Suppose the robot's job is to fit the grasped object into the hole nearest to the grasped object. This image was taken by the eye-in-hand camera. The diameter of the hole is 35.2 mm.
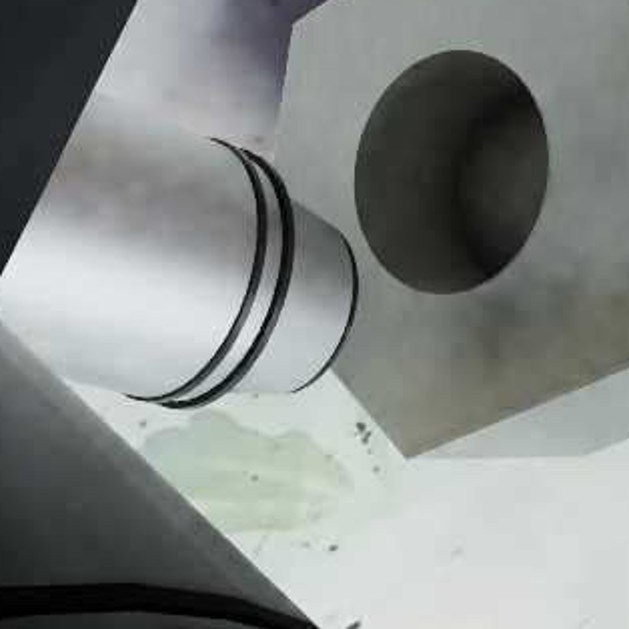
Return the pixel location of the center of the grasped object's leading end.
(298, 306)

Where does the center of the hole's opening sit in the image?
(445, 171)

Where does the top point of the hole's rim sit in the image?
(461, 49)

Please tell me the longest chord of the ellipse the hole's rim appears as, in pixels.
246 px

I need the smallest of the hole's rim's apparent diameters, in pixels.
192 px

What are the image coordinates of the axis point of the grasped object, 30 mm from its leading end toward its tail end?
(118, 249)

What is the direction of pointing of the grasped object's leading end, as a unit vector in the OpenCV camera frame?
[0.75, 0.31, 0.59]

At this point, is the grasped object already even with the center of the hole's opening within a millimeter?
no

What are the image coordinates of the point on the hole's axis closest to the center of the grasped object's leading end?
(349, 152)

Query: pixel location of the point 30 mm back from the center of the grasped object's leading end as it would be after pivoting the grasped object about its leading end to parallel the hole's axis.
(127, 292)

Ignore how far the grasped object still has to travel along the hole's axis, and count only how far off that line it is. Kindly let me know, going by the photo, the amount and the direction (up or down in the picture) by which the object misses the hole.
Down, 21.5 mm

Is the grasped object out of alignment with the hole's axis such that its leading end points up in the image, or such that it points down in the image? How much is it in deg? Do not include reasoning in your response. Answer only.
down, 10°

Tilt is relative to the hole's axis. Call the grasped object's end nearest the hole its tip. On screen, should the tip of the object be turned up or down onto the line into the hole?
up

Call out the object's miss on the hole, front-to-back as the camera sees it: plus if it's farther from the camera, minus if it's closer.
+5.7 mm

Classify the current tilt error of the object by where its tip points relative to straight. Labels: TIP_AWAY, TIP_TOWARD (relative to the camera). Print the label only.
TIP_TOWARD

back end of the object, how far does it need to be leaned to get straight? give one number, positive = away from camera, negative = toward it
-7°
